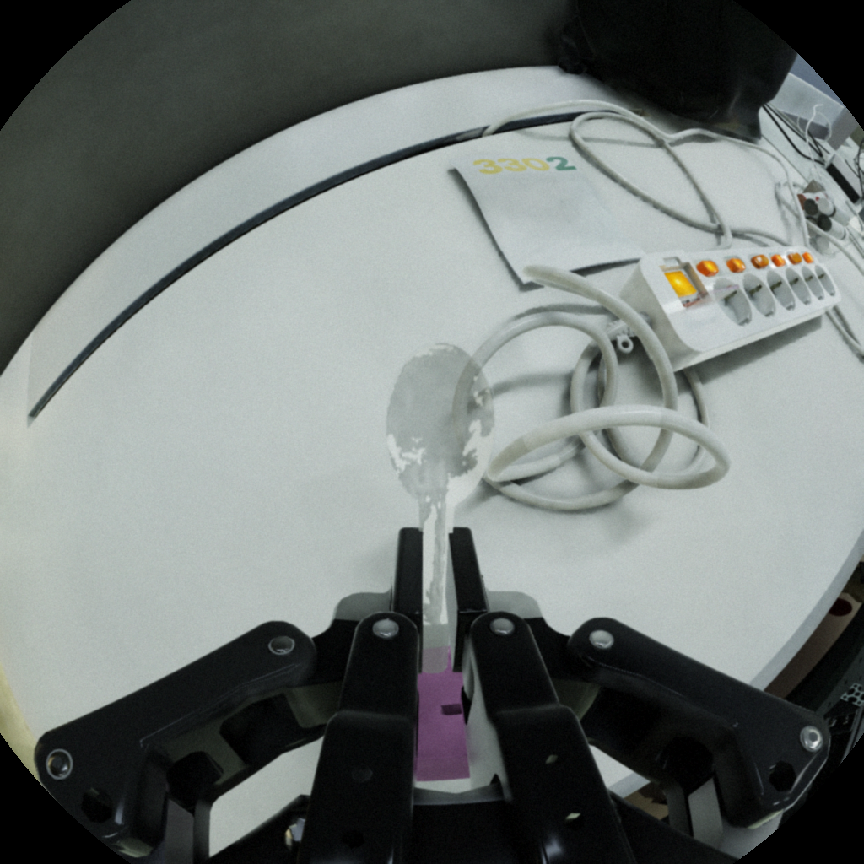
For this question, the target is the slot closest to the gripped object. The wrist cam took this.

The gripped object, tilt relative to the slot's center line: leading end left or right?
left

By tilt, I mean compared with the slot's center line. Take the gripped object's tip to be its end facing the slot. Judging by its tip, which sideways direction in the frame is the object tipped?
Left

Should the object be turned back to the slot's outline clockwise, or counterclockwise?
counterclockwise

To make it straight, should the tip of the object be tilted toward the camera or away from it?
The tip should be tilted 4° toward the camera.

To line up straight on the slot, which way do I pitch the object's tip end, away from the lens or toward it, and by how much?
Toward the lens, 4°

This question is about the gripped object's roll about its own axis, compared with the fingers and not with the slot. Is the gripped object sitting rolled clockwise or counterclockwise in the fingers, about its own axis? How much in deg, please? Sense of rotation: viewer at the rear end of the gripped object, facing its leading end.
8° clockwise
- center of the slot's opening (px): (457, 708)
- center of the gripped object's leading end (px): (430, 671)
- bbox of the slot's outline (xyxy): [440, 701, 475, 715]
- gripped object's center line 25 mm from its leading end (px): (432, 632)
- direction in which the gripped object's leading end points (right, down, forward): [-0.03, 0.95, 0.30]

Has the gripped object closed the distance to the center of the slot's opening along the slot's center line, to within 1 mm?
no
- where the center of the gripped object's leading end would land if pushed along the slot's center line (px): (446, 710)
